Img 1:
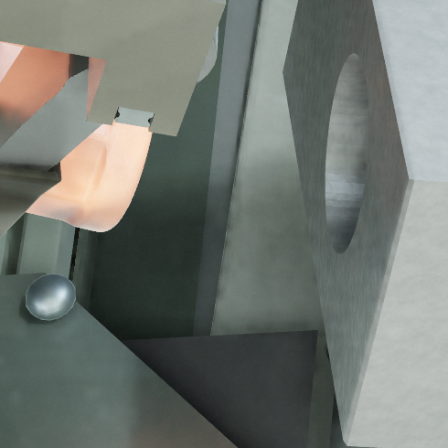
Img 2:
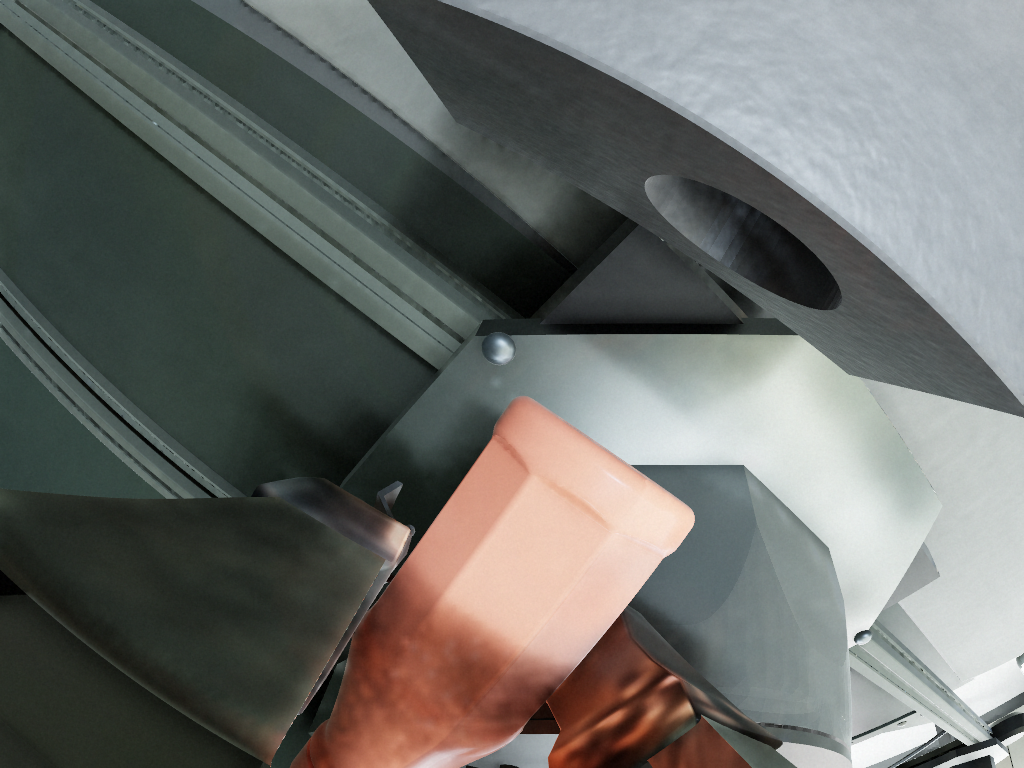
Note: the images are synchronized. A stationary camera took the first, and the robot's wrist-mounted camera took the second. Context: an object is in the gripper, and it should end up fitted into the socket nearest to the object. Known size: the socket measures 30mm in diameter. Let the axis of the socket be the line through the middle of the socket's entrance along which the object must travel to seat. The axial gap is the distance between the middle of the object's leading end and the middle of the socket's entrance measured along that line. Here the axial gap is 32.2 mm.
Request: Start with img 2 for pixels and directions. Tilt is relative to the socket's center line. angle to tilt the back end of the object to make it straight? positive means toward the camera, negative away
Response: -10°
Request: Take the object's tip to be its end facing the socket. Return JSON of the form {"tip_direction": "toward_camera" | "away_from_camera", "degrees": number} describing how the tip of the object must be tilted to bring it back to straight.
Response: {"tip_direction": "toward_camera", "degrees": 10}
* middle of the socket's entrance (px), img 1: (346, 153)
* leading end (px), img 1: (131, 137)
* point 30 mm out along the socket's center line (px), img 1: (146, 139)
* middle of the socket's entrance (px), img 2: (741, 245)
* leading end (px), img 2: (610, 452)
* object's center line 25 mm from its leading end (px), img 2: (502, 599)
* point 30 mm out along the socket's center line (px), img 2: (619, 438)
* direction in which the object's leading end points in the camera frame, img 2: [0.57, -0.82, -0.01]
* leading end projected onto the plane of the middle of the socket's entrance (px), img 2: (741, 245)
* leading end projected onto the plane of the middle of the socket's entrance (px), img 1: (346, 153)
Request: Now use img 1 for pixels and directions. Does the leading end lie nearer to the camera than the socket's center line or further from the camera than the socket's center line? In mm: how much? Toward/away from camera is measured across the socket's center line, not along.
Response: 0 mm
